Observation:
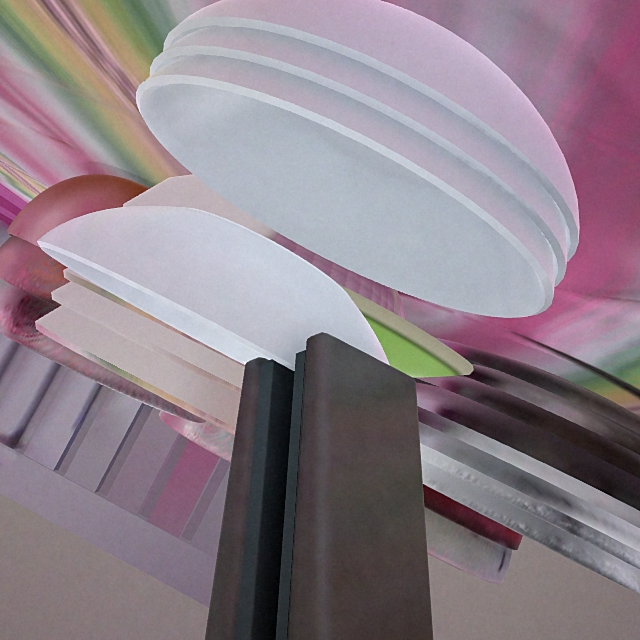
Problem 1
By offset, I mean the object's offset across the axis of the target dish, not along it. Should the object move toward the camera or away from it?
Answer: toward

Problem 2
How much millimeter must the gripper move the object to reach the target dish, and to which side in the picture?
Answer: 8 mm to the right

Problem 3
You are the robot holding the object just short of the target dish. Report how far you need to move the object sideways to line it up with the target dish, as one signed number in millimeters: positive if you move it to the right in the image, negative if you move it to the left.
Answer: +8 mm
